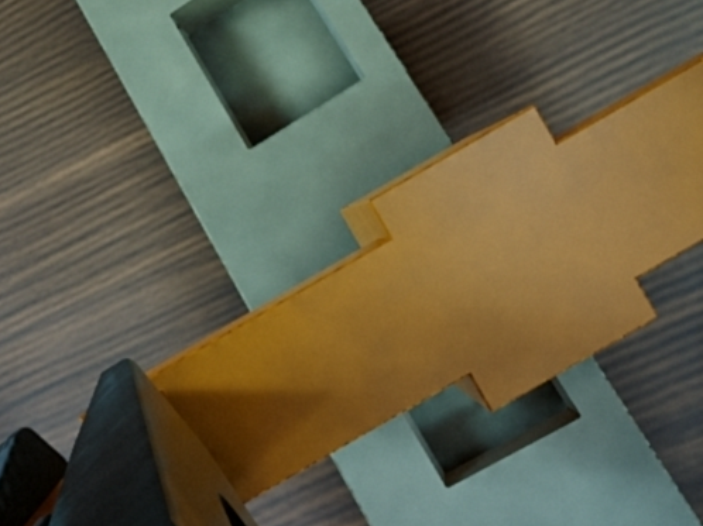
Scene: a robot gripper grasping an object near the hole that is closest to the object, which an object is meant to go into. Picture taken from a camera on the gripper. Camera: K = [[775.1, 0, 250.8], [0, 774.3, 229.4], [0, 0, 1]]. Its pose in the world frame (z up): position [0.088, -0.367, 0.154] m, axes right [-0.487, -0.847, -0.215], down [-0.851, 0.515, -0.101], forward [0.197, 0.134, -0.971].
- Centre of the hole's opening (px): (461, 368)
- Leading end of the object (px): (447, 253)
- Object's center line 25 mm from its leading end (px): (498, 257)
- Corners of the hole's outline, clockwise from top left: (350, 324), (476, 251), (582, 416), (446, 489)
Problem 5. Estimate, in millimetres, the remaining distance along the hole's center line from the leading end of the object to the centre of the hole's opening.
Hard to tell when looking along the axis: about 1 to 15 mm. A side view would help.
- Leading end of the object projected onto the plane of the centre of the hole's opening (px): (446, 256)
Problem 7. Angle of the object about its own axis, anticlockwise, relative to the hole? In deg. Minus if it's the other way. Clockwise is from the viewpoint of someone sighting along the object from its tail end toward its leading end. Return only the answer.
-1
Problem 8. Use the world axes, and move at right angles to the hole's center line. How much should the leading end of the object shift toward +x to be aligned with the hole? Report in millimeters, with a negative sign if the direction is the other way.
-16.3
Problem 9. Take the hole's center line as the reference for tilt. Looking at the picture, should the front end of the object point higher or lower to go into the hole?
lower
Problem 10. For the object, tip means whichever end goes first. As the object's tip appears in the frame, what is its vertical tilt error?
Tip tilted up
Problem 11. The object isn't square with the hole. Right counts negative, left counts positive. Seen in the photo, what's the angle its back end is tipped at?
-12°
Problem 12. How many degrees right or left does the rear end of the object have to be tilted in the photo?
12° left.
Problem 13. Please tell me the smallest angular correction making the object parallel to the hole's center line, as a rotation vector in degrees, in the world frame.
[-8, 10, 0]
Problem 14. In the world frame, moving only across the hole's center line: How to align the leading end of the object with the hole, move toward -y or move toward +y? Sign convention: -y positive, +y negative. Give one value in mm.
-7.2
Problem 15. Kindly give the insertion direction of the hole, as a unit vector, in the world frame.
[0.00, 0.00, -1.00]
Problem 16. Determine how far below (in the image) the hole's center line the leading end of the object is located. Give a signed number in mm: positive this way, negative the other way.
-17.8
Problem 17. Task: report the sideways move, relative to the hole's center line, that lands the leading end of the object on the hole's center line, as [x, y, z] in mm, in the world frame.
[-16.3, 7.2, 0.0]
